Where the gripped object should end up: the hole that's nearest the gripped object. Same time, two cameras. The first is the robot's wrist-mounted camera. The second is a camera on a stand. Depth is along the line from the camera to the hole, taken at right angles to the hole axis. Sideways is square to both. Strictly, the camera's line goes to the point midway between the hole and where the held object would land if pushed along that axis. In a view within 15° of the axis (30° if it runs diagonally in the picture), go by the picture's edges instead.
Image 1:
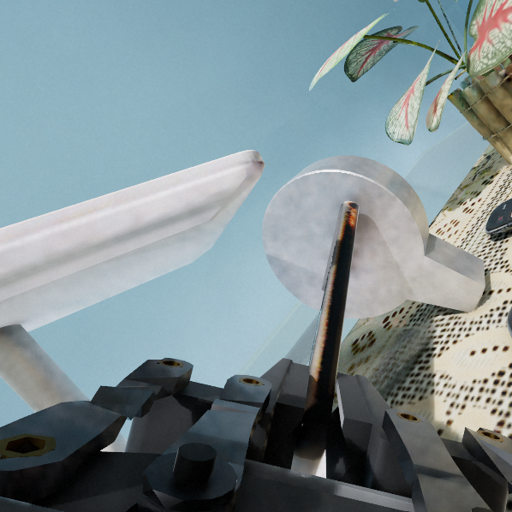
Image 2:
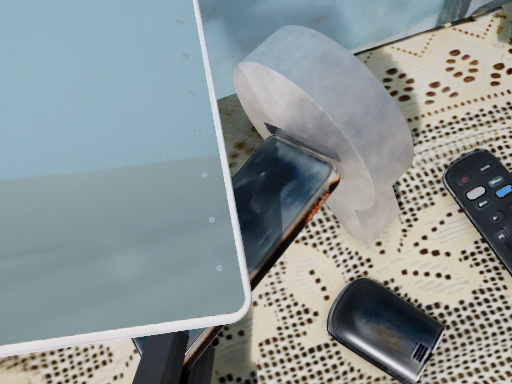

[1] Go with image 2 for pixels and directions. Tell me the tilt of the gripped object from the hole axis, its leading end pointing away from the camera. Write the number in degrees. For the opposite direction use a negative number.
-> -10
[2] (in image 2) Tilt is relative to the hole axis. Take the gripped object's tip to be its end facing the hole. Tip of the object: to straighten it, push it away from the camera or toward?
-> Away
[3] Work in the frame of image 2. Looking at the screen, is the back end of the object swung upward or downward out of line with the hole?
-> downward
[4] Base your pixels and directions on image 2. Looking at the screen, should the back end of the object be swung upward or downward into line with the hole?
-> upward
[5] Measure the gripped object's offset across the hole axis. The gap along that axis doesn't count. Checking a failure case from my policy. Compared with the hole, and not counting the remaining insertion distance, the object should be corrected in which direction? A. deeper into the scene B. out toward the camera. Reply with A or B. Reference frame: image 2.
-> A
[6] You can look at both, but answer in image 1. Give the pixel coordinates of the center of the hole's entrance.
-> (337, 252)
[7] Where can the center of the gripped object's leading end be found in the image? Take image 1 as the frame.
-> (341, 243)
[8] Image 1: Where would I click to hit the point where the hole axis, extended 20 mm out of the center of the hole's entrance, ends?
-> (329, 265)
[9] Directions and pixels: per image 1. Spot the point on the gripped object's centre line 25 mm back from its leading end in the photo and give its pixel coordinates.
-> (337, 264)
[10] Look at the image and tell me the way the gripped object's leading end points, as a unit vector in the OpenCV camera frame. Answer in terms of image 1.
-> [0.15, -0.59, 0.79]
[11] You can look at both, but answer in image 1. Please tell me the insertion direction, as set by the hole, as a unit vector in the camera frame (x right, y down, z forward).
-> [0.33, -0.49, 0.81]
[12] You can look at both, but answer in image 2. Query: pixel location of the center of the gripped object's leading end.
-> (306, 150)
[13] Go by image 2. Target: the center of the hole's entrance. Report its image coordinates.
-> (299, 140)
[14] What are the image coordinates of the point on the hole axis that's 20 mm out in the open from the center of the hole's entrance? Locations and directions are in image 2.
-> (278, 160)
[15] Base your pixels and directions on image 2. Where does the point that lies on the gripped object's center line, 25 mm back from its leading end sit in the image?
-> (282, 180)
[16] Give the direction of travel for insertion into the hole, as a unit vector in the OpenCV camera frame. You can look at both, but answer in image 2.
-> [0.71, -0.67, 0.20]
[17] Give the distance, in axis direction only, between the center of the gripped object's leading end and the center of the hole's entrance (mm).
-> 3.6
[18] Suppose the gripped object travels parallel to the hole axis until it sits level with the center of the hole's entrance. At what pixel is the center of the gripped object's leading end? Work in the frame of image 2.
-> (310, 146)
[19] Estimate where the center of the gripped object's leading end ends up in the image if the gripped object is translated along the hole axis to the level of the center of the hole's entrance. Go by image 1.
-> (343, 241)
